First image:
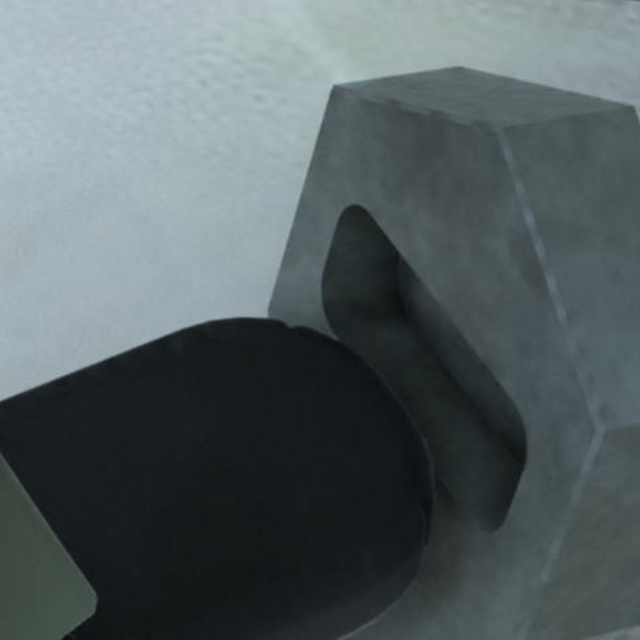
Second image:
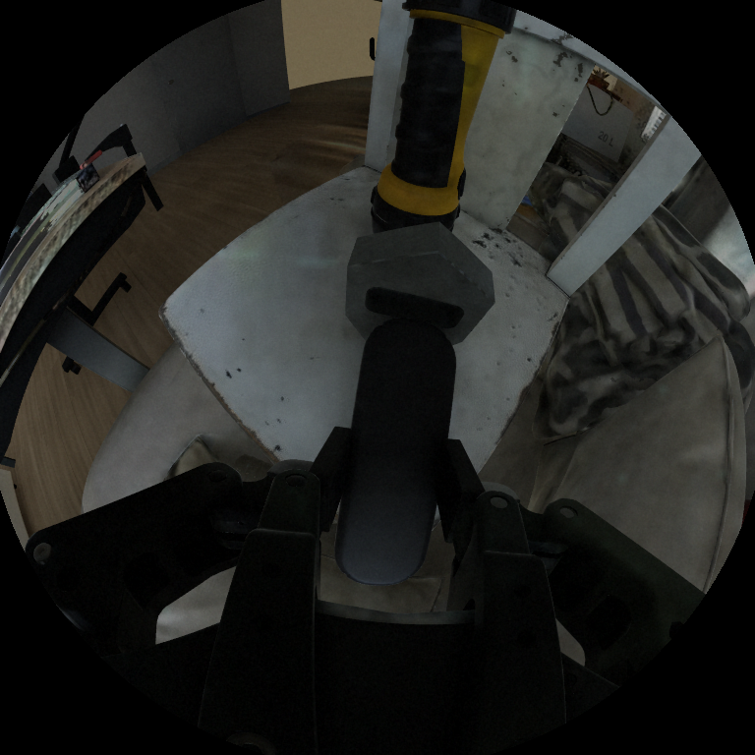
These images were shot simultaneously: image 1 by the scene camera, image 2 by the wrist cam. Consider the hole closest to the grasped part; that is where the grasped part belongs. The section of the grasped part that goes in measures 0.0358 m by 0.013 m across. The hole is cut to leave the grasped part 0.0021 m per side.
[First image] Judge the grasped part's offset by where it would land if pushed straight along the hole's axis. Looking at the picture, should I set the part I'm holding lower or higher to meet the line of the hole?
higher

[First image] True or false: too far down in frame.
True

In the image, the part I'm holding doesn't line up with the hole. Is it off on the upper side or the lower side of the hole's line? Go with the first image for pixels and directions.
lower

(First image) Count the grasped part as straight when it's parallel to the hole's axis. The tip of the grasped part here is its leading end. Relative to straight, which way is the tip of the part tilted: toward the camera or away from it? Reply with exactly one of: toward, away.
toward

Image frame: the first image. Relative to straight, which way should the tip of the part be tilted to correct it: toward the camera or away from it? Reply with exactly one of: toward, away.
away

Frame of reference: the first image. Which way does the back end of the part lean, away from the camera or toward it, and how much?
Away from the camera, 7.8 degrees.

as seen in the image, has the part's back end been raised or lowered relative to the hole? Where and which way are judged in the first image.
it's been lowered.

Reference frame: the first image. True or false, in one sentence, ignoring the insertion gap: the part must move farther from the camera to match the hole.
False, it must not move farther from the camera.

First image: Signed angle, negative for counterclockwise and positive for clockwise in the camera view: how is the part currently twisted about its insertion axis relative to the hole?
3.3°

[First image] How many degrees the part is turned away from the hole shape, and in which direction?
3.3° clockwise

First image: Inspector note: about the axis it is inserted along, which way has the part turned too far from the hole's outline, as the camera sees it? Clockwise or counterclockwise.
clockwise

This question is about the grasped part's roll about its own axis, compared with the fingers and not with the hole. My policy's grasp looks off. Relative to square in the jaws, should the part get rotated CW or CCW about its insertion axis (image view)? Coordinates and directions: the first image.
CCW
